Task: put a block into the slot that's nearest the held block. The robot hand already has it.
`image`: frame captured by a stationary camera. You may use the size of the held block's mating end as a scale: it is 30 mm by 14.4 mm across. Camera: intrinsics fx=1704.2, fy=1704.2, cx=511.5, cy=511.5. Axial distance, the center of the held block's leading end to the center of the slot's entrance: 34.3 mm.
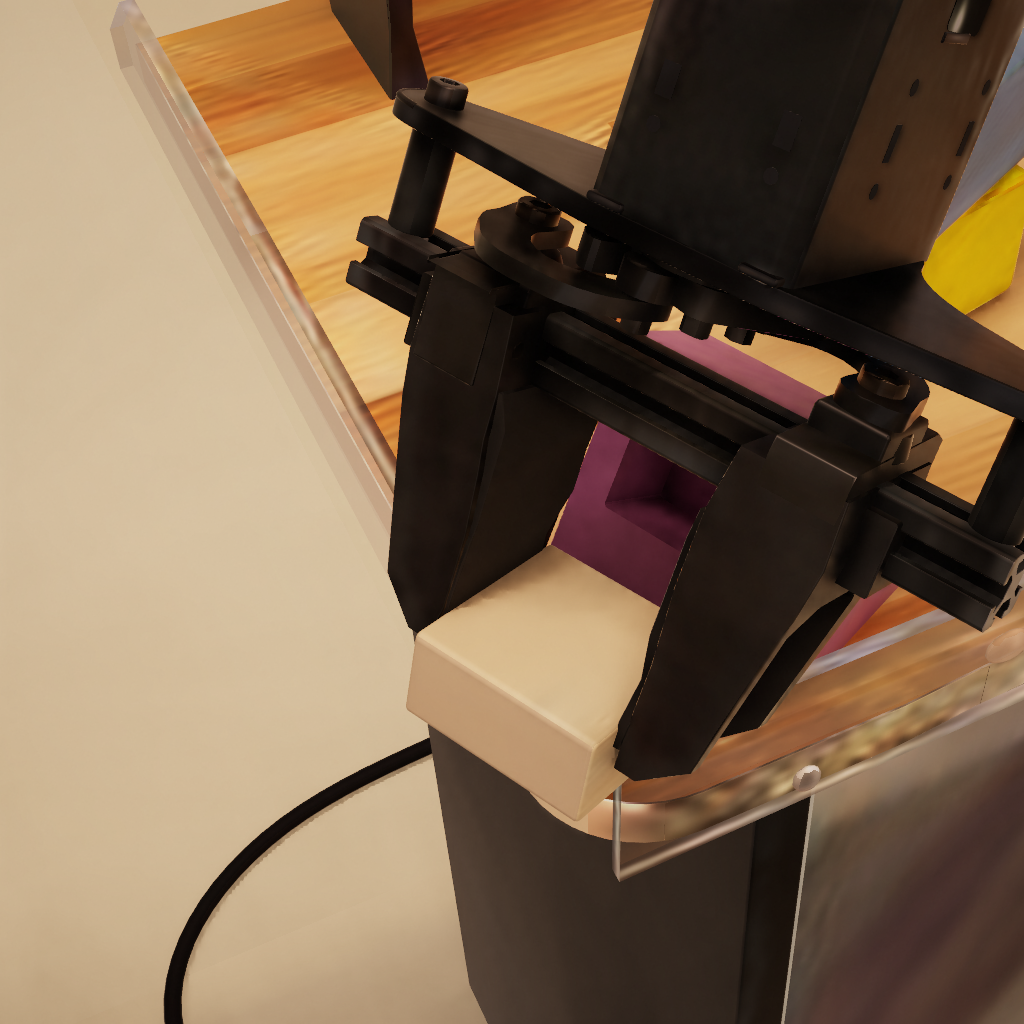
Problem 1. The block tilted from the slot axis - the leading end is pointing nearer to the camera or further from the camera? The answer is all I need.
Nearer
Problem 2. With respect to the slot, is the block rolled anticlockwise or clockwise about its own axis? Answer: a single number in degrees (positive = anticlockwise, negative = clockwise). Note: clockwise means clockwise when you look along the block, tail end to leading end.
0
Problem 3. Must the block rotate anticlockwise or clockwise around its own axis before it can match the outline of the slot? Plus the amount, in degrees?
0°
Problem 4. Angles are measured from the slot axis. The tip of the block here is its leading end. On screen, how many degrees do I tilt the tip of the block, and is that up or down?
16°, down
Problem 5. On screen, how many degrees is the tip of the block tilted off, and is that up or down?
16°, up
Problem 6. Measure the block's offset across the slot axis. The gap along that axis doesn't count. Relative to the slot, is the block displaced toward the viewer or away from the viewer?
Toward the viewer
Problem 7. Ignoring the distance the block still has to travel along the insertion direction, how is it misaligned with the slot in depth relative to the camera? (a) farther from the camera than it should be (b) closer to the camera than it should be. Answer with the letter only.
b
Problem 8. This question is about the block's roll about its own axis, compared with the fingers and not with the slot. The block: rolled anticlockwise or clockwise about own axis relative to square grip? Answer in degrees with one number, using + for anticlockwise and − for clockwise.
+1
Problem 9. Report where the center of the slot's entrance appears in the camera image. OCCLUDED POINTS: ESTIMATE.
(692, 508)
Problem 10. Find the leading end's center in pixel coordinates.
(625, 627)
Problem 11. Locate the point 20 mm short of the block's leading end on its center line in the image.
(542, 690)
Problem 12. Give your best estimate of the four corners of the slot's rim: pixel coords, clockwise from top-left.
(635, 425), (787, 511), (751, 594), (603, 505)
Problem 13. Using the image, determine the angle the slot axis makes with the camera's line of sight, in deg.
30
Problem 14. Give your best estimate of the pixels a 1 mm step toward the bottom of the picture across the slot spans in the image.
6.2
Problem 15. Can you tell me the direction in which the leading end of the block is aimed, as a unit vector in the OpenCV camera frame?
[0.61, -0.38, 0.69]
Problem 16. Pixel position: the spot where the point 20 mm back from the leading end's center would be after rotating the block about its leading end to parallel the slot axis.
(546, 649)
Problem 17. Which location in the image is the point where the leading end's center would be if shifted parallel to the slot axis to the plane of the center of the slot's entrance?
(739, 596)
